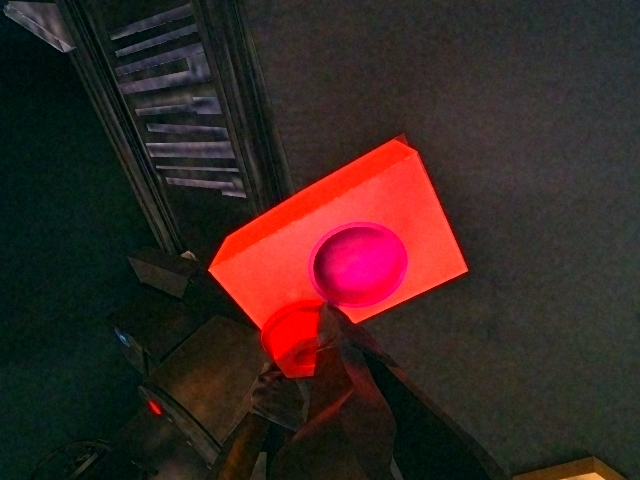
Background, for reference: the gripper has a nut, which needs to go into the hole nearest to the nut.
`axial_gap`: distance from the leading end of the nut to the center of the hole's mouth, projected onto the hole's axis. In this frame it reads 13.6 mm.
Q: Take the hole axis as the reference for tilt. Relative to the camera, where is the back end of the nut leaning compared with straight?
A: Away from the camera
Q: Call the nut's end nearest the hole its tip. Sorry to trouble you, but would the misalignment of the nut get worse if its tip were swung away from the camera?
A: No
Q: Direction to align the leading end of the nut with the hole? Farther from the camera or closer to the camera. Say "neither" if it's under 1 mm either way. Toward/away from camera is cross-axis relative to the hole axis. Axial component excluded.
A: closer
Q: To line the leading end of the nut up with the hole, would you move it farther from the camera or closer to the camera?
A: closer
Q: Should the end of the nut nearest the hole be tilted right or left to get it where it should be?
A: right
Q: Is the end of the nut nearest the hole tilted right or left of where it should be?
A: left
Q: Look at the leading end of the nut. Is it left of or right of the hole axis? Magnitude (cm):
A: 2.58 cm left
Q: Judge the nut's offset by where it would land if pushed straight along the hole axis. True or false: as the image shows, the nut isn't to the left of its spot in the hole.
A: False
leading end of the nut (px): (302, 329)
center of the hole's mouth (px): (357, 267)
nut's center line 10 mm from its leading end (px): (308, 349)
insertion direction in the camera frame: [-0.03, -0.43, 0.90]
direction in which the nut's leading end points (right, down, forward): [-0.24, -0.56, 0.79]
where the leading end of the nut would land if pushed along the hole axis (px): (303, 308)
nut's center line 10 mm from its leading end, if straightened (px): (302, 347)
